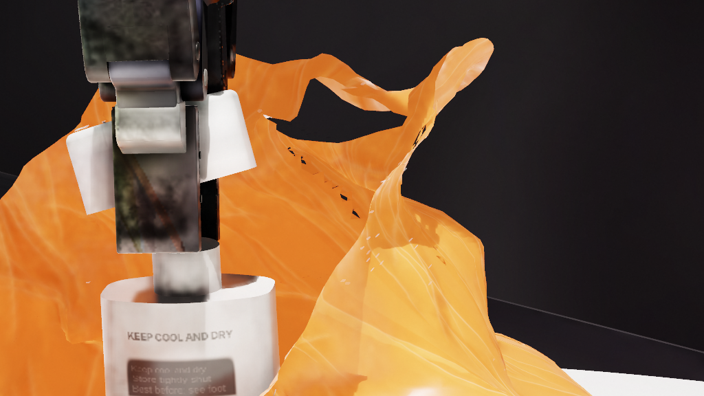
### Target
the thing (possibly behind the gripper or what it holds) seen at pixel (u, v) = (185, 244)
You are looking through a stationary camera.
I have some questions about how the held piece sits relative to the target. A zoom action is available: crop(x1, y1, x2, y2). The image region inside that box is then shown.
crop(20, 30, 330, 340)
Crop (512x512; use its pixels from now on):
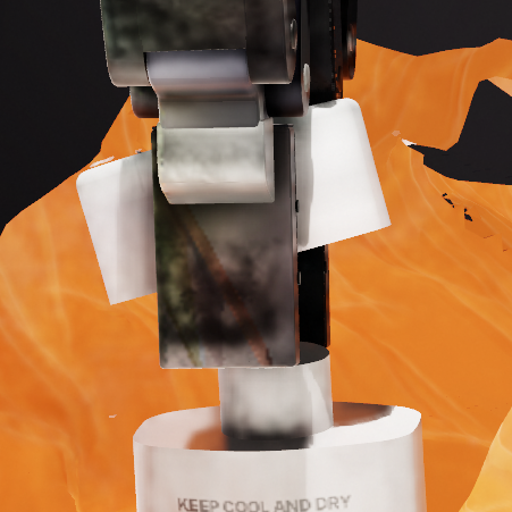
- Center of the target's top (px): (273, 354)
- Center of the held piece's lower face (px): (251, 265)
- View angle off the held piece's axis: 89°
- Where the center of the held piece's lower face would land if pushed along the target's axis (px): (256, 355)
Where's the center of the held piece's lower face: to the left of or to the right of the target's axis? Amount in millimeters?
3 mm left
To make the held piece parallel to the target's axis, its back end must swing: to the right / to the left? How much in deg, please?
12° right
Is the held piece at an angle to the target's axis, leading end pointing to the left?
No
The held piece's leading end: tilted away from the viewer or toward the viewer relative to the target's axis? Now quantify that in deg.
11° toward
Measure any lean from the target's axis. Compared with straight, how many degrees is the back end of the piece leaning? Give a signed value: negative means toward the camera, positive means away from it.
+11°
